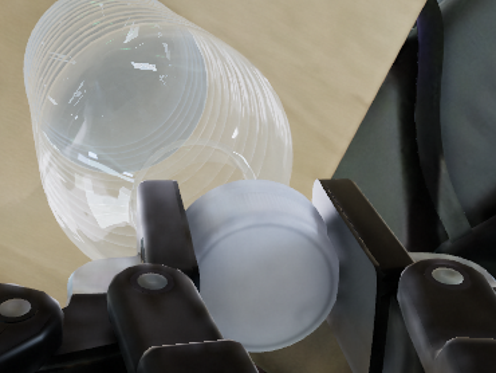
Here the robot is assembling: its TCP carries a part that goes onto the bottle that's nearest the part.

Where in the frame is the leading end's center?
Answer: [248, 251]
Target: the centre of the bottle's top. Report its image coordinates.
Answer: [196, 204]
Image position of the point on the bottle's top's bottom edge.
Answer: [194, 267]
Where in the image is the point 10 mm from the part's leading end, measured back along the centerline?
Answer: [258, 281]
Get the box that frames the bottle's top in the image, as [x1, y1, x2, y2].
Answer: [130, 139, 260, 266]
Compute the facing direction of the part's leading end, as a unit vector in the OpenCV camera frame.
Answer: [-0.03, -0.36, 0.93]
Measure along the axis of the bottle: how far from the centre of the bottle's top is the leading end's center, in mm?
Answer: 29.3 mm
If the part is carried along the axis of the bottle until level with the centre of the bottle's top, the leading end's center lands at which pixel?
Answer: [211, 200]
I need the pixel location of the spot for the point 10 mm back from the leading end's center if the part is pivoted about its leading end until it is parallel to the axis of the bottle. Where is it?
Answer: [263, 272]
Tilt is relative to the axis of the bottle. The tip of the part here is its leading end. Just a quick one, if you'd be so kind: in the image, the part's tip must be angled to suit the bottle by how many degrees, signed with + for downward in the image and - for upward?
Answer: +9°
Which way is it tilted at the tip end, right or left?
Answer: right
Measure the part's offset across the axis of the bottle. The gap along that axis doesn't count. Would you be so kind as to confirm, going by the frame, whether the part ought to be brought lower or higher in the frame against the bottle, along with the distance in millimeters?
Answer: Lower, 0.7 mm
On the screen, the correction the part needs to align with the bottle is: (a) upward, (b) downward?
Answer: (b) downward
